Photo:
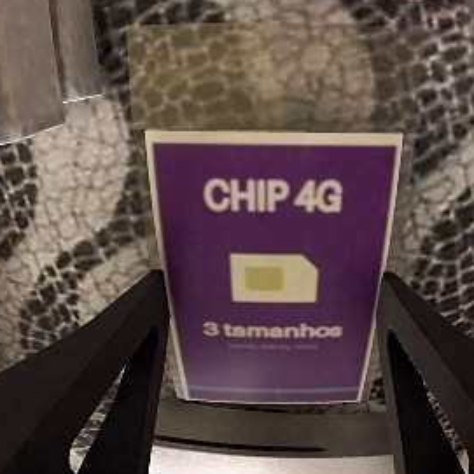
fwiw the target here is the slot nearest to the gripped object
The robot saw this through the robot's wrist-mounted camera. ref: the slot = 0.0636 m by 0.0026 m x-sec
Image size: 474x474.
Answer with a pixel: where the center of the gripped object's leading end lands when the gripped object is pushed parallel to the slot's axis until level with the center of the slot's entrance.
[269, 441]
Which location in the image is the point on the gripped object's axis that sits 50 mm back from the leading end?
[272, 286]
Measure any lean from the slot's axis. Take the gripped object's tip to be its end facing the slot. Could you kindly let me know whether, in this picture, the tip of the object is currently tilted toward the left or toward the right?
The tip is tilted toward the right.
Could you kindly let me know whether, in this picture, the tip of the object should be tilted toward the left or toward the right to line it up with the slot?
The tip should be tilted toward the left.
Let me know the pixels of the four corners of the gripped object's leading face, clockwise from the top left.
[182, 395], [363, 397], [364, 401], [181, 399]
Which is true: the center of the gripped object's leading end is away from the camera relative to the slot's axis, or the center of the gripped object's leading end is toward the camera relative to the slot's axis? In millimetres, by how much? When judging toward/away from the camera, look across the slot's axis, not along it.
away, 3.5 mm
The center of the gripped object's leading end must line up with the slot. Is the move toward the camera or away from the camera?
toward
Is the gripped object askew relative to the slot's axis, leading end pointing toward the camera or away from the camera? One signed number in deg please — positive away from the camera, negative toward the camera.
8
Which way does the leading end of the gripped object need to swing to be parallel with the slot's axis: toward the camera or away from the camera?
toward
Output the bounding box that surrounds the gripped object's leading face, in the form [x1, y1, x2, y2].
[181, 395, 364, 401]
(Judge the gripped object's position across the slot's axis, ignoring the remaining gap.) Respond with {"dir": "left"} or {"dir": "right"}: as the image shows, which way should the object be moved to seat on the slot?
{"dir": "left"}
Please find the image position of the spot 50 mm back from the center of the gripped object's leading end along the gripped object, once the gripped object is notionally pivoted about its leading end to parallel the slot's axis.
[283, 272]
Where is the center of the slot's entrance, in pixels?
[235, 446]
